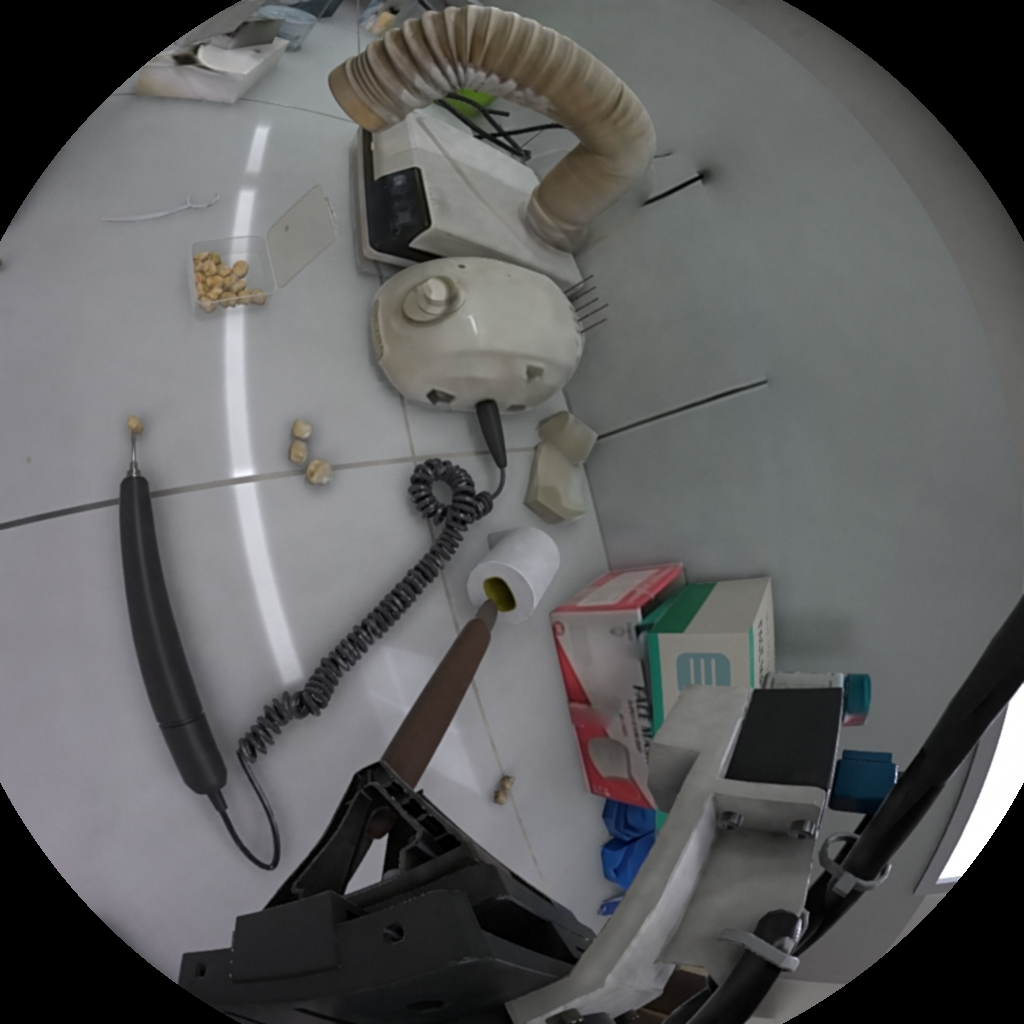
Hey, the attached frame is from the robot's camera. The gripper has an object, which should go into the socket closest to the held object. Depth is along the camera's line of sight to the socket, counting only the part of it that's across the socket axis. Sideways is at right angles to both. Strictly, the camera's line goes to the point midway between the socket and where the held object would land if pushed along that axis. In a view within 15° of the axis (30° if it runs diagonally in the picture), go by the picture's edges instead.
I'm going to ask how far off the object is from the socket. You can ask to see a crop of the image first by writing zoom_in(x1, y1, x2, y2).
zoom_in(400, 530, 540, 670)
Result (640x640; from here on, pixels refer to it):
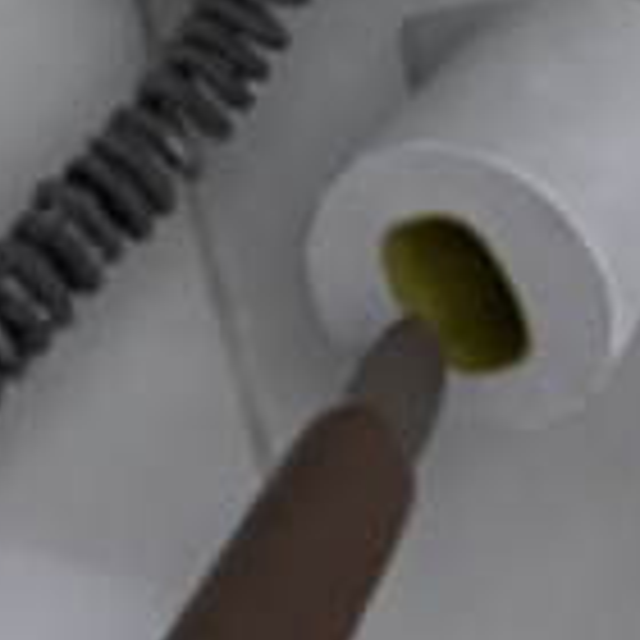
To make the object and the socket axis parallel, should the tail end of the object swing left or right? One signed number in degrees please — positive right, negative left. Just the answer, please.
-5.4
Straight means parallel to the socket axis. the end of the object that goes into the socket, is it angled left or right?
left
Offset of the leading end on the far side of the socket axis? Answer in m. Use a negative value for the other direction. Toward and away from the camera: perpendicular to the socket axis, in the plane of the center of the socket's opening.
0.0063
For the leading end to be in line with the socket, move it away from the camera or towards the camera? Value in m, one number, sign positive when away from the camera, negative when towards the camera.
-0.0063
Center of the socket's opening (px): (455, 296)
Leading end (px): (431, 337)
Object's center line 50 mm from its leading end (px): (290, 590)
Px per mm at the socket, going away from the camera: 5.9
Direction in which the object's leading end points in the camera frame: [0.27, -0.37, 0.89]
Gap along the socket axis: 0.0023 m
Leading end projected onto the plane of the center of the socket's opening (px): (438, 328)
